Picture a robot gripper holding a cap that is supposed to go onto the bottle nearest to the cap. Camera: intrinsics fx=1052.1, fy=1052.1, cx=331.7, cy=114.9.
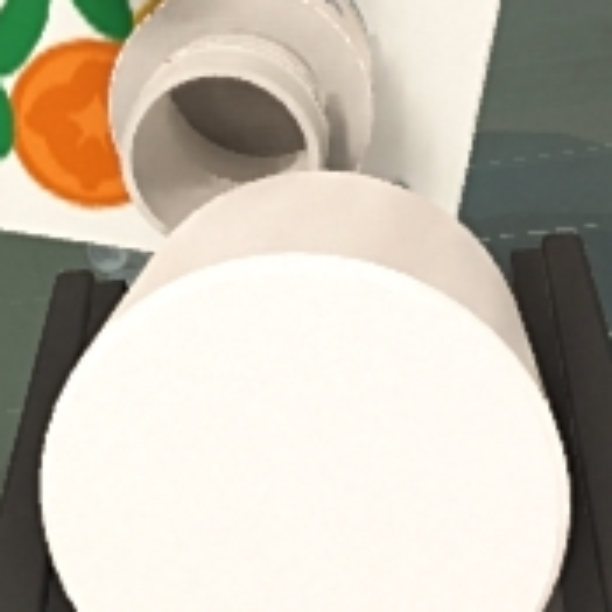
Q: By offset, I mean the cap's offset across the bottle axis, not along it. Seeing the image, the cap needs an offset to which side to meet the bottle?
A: The left
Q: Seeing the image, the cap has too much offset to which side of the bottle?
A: The right
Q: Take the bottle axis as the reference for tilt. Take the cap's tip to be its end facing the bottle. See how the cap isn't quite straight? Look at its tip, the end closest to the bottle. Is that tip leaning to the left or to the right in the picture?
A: Right
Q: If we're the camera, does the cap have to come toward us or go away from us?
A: toward us
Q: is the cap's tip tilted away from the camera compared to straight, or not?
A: yes
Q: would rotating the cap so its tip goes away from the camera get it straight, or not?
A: no
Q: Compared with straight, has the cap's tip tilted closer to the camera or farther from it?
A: Farther from the camera.
